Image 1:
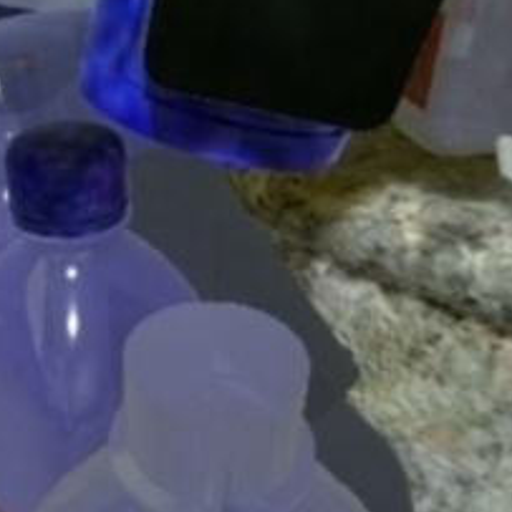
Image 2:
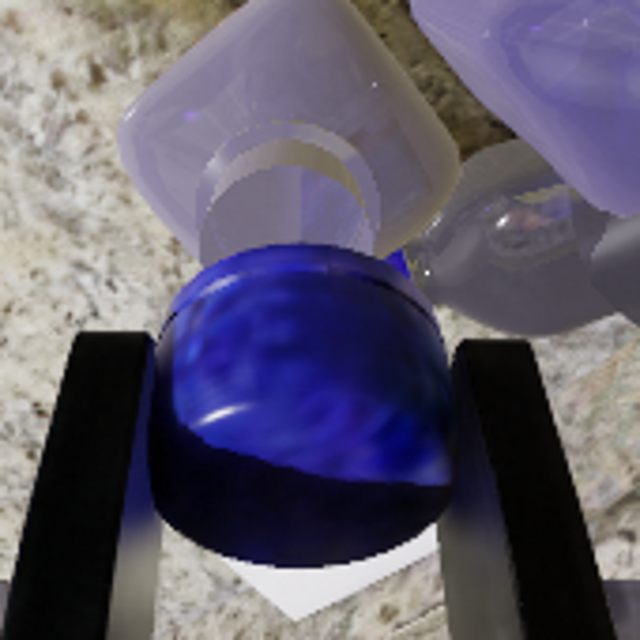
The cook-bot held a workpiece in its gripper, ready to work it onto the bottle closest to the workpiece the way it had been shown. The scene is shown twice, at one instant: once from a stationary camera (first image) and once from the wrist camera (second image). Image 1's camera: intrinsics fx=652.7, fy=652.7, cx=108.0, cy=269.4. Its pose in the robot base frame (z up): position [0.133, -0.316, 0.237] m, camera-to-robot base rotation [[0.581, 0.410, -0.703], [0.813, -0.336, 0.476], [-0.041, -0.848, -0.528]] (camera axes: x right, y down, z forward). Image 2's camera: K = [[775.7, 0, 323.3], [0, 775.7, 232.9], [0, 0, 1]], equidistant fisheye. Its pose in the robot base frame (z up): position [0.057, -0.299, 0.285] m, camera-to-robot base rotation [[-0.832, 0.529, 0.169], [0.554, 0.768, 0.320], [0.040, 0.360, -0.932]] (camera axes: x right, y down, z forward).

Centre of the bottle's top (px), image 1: (214, 353)
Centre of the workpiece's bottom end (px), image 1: (209, 111)
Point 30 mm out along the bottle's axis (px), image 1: (225, 153)
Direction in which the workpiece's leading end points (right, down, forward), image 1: [-0.22, 0.83, 0.52]
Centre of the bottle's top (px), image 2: (286, 250)
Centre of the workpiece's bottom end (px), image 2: (300, 356)
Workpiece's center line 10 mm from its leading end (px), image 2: (300, 427)
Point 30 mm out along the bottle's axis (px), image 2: (285, 350)
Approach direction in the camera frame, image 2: [-0.04, -0.36, 0.93]
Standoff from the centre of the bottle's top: 34.5 mm
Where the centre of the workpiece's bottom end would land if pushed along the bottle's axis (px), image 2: (297, 238)
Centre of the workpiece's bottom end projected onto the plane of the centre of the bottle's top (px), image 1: (199, 347)
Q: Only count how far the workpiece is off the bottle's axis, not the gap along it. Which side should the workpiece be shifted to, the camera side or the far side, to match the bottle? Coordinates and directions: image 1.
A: The camera side, 1.3 mm.
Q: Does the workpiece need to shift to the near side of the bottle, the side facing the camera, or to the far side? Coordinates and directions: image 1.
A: near
